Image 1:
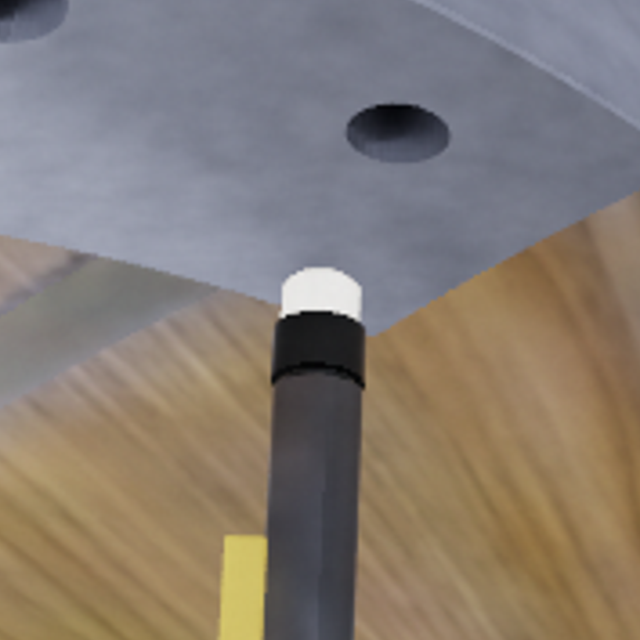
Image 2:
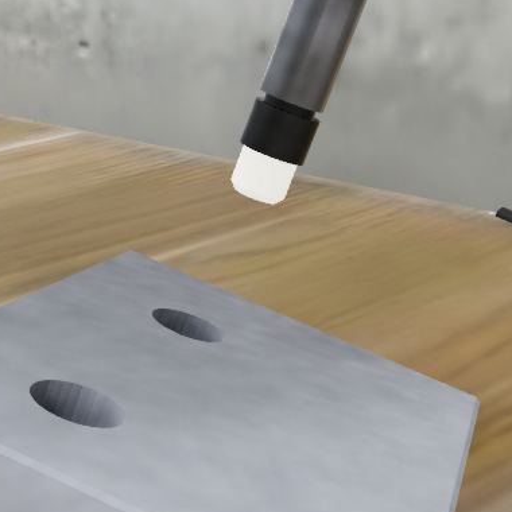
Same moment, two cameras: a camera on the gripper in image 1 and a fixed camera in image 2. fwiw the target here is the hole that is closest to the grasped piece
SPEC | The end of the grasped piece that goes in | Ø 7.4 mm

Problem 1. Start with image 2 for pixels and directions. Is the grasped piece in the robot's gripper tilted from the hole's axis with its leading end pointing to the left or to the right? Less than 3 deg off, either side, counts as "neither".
neither
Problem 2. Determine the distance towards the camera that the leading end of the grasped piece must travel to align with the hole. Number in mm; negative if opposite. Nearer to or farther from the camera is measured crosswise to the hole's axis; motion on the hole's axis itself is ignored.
-5.7
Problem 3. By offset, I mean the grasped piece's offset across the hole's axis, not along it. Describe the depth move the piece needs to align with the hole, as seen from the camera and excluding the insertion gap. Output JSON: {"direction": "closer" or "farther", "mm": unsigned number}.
{"direction": "farther", "mm": 5.7}
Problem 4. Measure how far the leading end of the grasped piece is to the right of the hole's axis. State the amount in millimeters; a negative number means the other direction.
2.0
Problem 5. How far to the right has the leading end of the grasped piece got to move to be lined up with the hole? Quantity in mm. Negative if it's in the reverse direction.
-2.0
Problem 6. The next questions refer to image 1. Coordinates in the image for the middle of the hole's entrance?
(398, 134)
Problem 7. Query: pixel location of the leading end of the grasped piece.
(321, 282)
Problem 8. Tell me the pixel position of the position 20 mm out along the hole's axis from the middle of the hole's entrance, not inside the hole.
(395, 305)
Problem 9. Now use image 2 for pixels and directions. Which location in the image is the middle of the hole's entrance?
(188, 325)
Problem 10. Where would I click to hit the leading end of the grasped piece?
(255, 195)
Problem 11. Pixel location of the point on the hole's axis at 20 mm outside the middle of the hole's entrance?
(246, 166)
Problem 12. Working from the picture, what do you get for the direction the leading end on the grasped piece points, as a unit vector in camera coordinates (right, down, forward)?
[-0.35, 0.91, 0.23]
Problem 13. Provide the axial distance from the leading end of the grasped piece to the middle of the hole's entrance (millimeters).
18.2 mm
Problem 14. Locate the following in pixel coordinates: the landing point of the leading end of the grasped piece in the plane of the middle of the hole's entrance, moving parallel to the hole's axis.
(199, 344)
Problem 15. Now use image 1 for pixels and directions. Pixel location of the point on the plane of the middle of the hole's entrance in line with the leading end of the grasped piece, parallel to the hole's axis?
(328, 129)
